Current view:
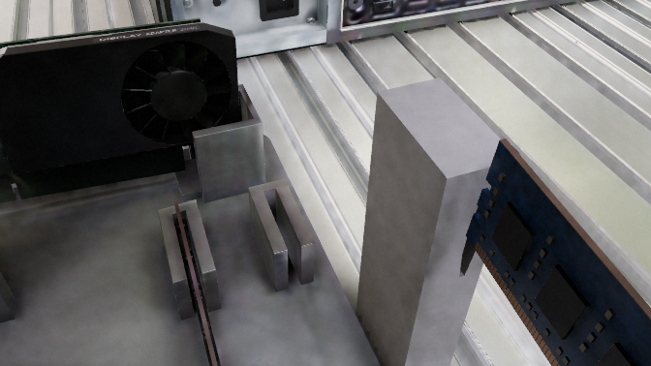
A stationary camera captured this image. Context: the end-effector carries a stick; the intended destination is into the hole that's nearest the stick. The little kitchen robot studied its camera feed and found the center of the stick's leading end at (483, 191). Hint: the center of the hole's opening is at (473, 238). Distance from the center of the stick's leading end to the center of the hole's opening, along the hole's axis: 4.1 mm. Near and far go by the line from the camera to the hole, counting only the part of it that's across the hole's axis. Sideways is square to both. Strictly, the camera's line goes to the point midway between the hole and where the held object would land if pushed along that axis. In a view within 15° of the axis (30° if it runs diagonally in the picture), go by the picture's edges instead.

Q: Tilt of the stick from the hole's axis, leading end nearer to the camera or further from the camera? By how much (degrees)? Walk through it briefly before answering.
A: Leading end at (483, 191)
30 mm back along its center line: (575, 315)
If it were straight, that would be at (584, 308)
The difference has a component of 1.9 px further from the camera
At about 2.13 px/mm, that's 1.9 / 2.13 = 0.9 mm
Its back end leans asin(0.9 / 30) = 2° that way, so its leading end points nearer to the camera
So: Nearer, 2°
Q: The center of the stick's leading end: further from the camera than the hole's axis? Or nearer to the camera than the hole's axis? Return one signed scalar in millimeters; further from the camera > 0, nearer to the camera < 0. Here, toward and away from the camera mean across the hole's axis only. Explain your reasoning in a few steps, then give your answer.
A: Leading end at (483, 191), hole at (473, 238)
Gap along the axis ≈ 4.1 mm
Pushed straight in, it lands at (472, 178)
Its miss has a component of 48.5 px nearer to the camera
Scale that way ≈ 2.36 px/mm
Offset = 48.5 / 2.36 = 20.6 mm
So: -20.6
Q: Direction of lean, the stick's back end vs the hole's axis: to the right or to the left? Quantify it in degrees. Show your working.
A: Leading end at (483, 191)
30 mm back along its center line: (575, 315)
If it were straight, that would be at (584, 308)
The difference has a component of 11.0 px to the left
At about 6.02 px/mm, that's 11.0 / 6.02 = 1.8 mm
Its back end leans asin(1.8 / 30) = 3° that way, so its leading end points to the right
So: Left, 3°
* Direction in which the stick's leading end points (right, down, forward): [-0.28, -0.67, 0.69]
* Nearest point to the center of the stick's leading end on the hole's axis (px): (482, 250)
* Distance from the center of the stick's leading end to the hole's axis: 22.2 mm
